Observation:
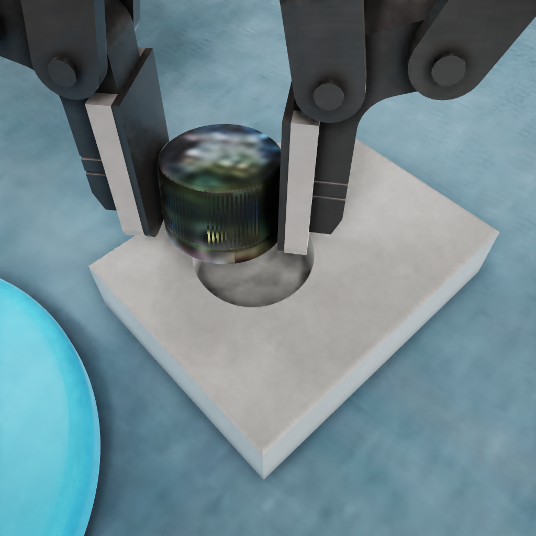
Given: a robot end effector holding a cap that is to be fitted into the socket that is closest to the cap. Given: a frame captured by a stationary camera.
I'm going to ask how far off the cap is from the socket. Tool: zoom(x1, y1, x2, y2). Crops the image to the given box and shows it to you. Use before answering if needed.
zoom(30, 40, 360, 370)
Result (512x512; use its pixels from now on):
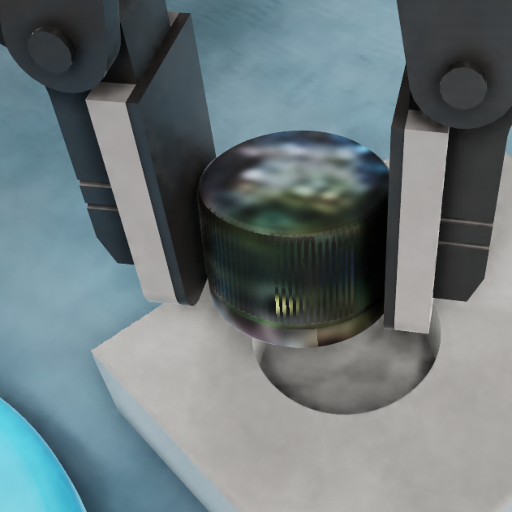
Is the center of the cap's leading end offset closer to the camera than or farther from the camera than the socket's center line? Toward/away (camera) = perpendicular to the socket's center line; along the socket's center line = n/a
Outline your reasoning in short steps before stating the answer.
Bottom at x=302, y=287, socket at x=345, y=330
Gap along the axis ≈ 10.0 mm
Pushed straight in, it lands at x=306, y=325
Its miss has a component of 8.2 px farther from the camera
Scale that way ≈ 4.68 px/mm
Offset = 8.2 / 4.68 = 1.8 mm
Final answer: farther
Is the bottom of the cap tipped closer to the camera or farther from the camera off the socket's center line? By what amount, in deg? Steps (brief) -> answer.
Bottom at x=302, y=287
10 mm back along its center line: x=300, y=235
If it were straight, that would be at x=297, y=244
The difference has a component of 9.7 px farther from the camera
At about 4.83 px/mm, that's 9.7 / 4.83 = 2.0 mm
Its upper end leans asin(2.0 / 10) = 12° that way, so its bottom points closer to the camera
Final answer: closer, 12°
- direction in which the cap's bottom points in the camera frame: [-0.02, 0.74, 0.68]
